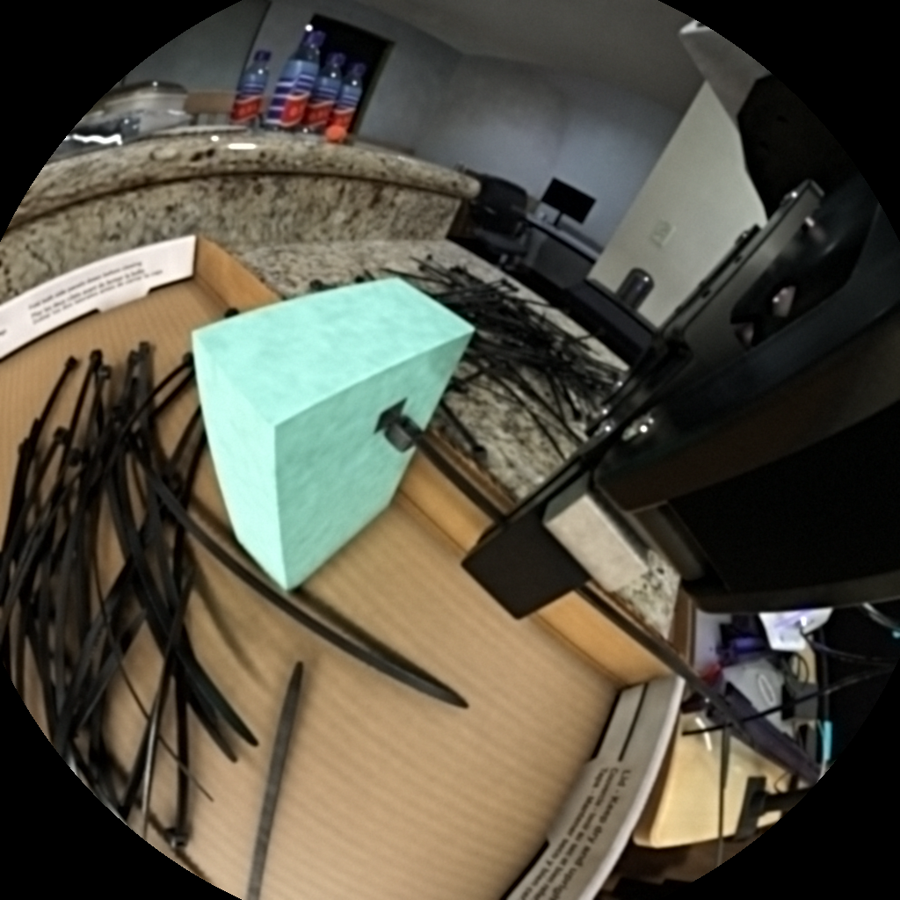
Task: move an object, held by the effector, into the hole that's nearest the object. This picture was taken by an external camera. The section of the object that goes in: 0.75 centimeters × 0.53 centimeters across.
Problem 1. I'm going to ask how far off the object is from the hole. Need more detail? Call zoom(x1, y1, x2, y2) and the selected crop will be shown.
zoom(360, 360, 520, 520)
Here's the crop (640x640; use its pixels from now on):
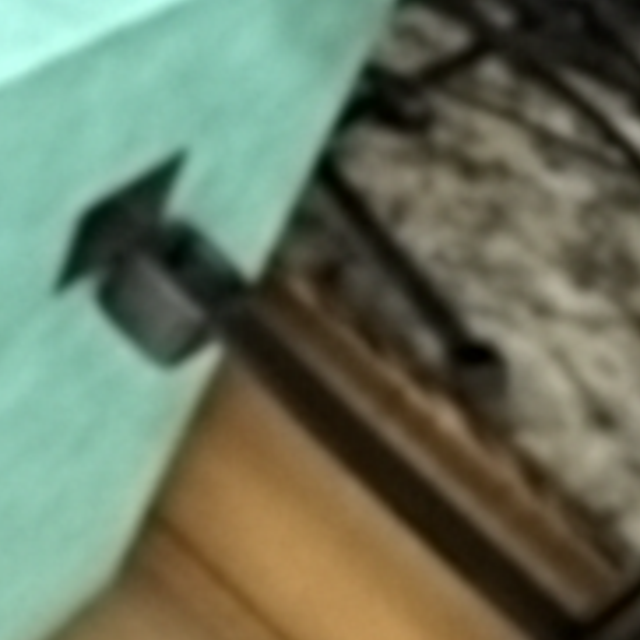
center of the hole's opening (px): [121, 220]
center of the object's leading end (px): [133, 253]
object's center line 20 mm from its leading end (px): [371, 476]
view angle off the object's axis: 74°
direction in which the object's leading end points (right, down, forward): [-0.73, -0.67, 0.11]
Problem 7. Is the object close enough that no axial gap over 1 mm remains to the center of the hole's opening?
yes
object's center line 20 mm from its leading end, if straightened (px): [382, 462]
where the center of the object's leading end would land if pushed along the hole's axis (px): [124, 245]
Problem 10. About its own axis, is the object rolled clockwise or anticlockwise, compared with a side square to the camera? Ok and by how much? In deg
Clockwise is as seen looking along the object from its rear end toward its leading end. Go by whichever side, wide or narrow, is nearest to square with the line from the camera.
33° anticlockwise
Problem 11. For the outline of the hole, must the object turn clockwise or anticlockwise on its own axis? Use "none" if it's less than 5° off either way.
anticlockwise
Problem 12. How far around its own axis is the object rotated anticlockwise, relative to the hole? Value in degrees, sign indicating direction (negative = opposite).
-16
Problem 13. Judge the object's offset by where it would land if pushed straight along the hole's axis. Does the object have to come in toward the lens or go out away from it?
in
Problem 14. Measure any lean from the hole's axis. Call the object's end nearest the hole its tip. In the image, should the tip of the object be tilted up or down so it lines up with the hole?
down
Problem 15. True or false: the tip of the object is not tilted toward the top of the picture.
False
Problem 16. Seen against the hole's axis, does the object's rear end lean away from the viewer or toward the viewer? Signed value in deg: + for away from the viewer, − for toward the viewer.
2
